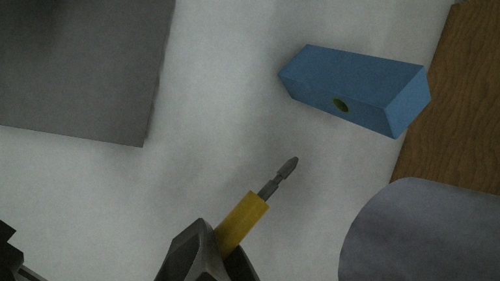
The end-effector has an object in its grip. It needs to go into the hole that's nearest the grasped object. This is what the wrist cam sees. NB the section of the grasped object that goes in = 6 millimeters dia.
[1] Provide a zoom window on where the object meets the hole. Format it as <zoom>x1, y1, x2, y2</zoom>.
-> <zoom>220, 60, 380, 220</zoom>
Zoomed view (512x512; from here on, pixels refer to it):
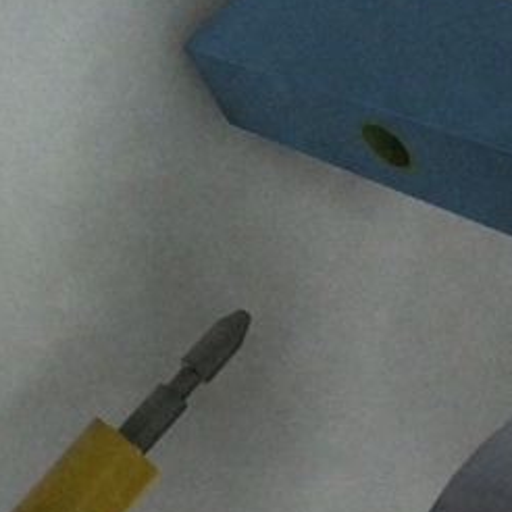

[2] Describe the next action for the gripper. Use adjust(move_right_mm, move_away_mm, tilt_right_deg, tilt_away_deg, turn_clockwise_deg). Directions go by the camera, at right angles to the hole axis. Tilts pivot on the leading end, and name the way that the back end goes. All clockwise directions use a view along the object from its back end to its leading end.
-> adjust(-2.0, -1.9, -1, 3, 0)
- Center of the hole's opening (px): (386, 145)
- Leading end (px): (246, 313)
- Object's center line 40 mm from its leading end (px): (83, 495)
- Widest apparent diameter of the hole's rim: 59 px
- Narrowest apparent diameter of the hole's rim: 25 px
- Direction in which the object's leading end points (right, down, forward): [0.67, -0.71, 0.21]
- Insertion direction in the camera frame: [0.69, -0.71, 0.15]
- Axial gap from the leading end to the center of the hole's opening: 37 mm
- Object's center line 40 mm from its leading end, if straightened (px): (79, 492)
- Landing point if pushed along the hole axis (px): (391, 157)
